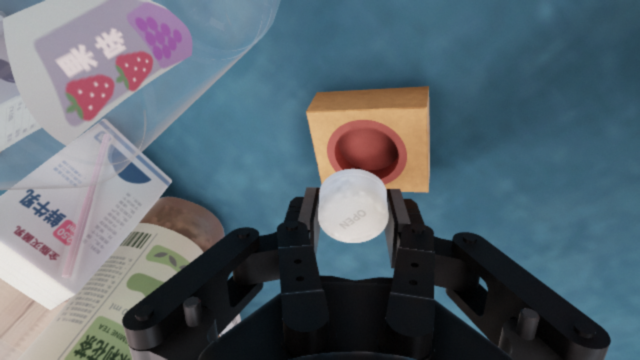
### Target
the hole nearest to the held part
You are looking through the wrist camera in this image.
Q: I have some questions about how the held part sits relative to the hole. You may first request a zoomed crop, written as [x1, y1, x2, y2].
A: [290, 90, 440, 240]
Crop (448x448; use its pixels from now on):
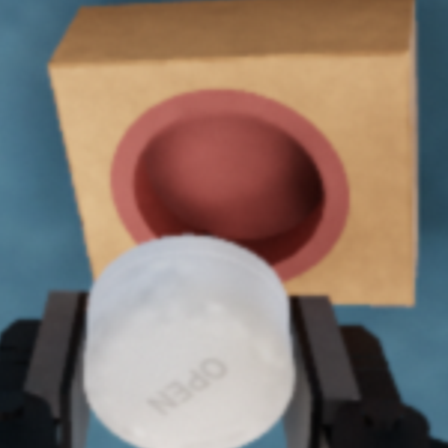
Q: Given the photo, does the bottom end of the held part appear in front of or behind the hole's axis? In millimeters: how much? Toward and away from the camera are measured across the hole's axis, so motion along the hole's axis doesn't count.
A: 6.4 mm behind
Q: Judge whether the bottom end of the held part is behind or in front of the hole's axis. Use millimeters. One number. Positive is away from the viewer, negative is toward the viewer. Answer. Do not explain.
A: 6.4
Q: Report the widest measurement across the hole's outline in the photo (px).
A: 193
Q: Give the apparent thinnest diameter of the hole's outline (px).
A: 157
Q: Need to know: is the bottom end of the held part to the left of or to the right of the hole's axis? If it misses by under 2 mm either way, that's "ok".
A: ok
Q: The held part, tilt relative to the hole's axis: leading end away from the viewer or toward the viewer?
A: away
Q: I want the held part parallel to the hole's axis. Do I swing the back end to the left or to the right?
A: left
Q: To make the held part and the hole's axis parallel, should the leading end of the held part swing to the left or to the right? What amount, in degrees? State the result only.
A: 11° right
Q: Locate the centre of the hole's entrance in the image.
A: (227, 194)
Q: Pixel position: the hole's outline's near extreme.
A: (250, 114)
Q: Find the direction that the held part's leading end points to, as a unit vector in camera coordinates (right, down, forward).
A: [0.06, -0.60, 0.80]
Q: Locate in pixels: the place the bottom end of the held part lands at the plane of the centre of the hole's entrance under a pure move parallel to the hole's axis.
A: (214, 221)
